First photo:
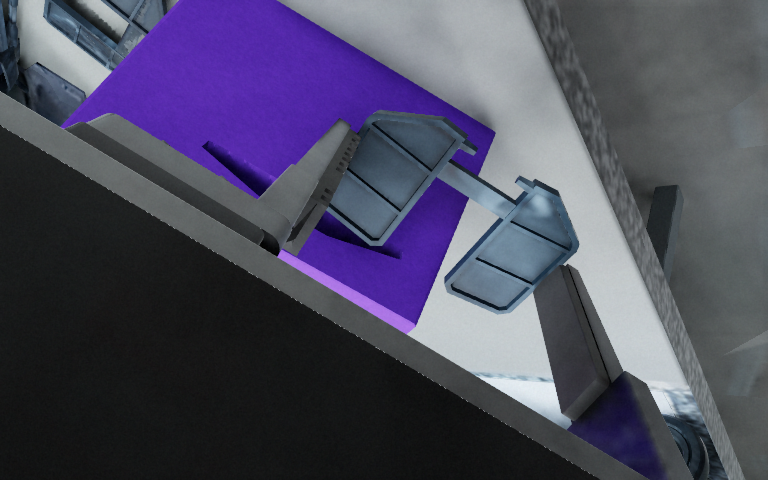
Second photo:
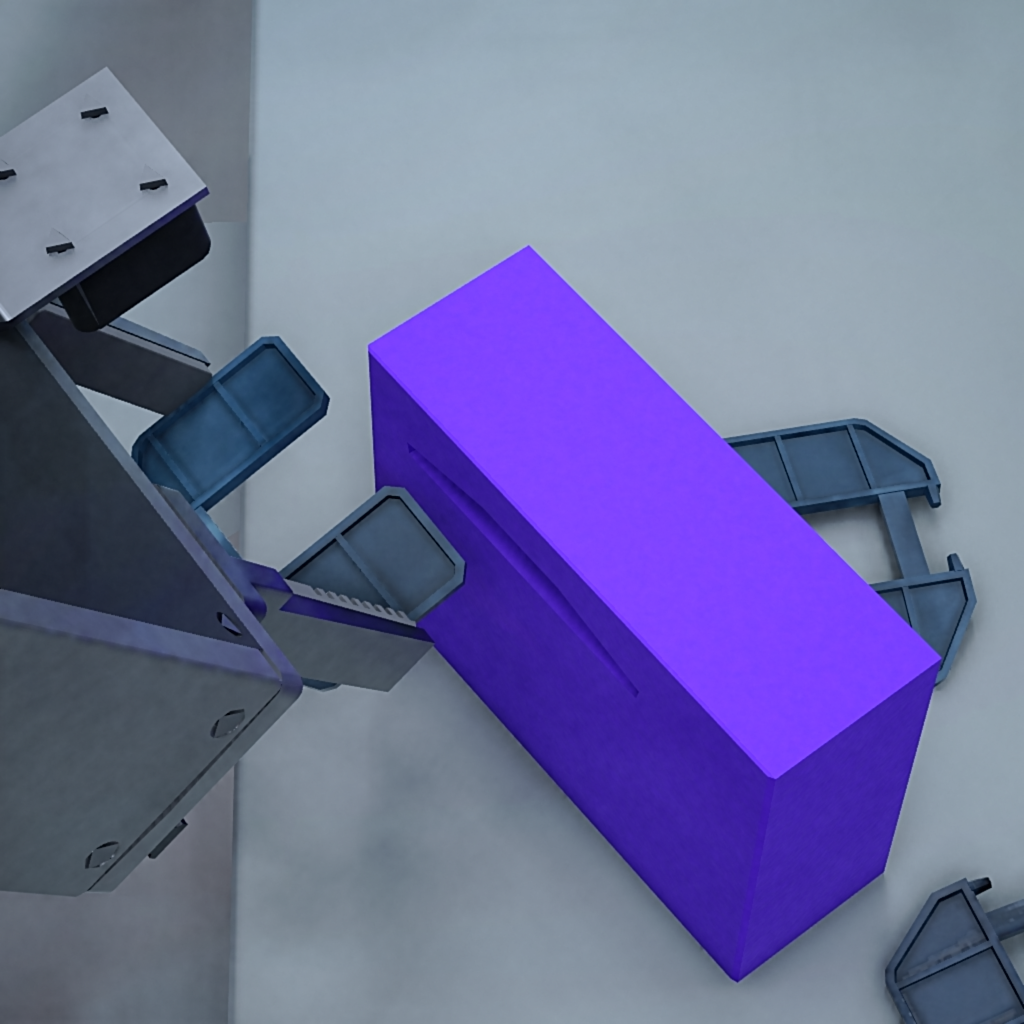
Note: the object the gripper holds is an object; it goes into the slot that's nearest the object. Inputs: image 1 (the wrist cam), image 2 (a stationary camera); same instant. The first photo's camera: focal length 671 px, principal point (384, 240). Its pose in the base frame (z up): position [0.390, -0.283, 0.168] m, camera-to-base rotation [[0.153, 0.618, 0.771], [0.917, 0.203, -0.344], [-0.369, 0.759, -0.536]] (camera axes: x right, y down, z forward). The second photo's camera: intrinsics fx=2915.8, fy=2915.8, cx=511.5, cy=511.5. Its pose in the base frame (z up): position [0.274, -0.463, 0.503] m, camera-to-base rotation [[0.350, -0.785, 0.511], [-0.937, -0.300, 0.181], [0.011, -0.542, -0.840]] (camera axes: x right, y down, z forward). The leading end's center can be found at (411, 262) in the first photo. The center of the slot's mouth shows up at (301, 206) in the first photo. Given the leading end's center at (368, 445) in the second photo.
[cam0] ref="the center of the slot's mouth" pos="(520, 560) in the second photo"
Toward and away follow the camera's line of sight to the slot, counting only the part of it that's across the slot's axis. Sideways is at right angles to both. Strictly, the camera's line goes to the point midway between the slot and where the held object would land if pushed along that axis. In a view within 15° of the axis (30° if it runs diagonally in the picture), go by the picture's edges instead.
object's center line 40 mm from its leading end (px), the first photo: (494, 165)
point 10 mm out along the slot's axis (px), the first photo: (310, 189)
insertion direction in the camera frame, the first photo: [-0.34, 0.42, 0.84]
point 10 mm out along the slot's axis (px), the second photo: (475, 590)
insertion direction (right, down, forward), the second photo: [0.78, -0.52, 0.34]
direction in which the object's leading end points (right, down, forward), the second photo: [0.78, -0.63, 0.04]
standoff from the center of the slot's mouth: 7 mm
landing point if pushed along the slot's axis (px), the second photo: (401, 424)
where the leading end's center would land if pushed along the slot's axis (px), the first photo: (401, 272)
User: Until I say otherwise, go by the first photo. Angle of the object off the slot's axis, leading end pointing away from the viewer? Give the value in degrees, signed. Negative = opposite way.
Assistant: -19
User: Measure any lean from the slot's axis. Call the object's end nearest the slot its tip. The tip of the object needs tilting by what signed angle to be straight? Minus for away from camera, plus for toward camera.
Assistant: -19°
